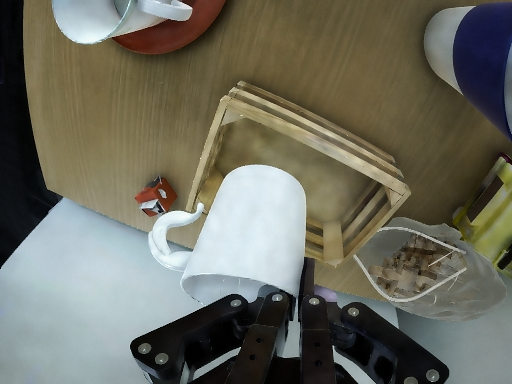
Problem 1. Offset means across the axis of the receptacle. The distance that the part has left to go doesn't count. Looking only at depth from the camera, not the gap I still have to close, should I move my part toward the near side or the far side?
Toward the far side.

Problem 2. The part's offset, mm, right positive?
-23.6 mm

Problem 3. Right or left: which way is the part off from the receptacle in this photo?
It's off to the left.

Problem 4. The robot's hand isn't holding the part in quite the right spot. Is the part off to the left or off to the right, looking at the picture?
It's off to the left.

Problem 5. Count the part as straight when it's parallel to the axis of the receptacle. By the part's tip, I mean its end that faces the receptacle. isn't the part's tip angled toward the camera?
yes

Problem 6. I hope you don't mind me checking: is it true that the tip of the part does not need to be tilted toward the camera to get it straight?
Yes
